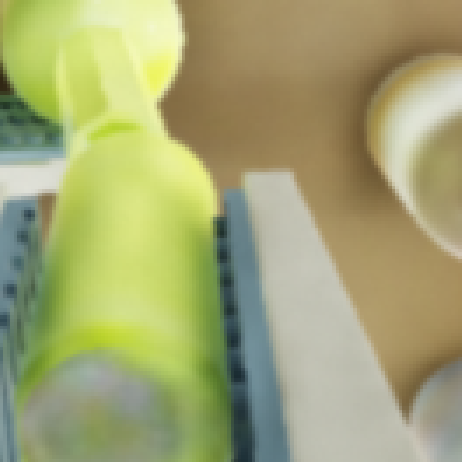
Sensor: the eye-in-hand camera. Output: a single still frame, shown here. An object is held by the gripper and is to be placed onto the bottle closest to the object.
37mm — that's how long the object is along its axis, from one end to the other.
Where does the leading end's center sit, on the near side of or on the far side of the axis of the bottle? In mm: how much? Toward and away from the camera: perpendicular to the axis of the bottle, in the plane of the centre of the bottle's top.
Near side, 3.4 mm

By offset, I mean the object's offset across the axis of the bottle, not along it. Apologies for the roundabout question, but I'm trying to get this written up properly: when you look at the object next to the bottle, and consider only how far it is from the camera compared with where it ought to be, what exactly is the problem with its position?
It's too close to the camera

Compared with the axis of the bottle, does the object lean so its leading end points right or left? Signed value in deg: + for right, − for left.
8.5
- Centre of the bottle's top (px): (119, 156)
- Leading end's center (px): (136, 200)
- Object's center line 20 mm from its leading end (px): (130, 307)
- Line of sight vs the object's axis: 27.7 deg
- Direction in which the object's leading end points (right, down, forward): [0.05, -0.27, 0.96]
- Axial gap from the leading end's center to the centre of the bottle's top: 18.0 mm
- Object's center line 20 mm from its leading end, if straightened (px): (164, 306)
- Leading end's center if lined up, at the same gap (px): (137, 229)
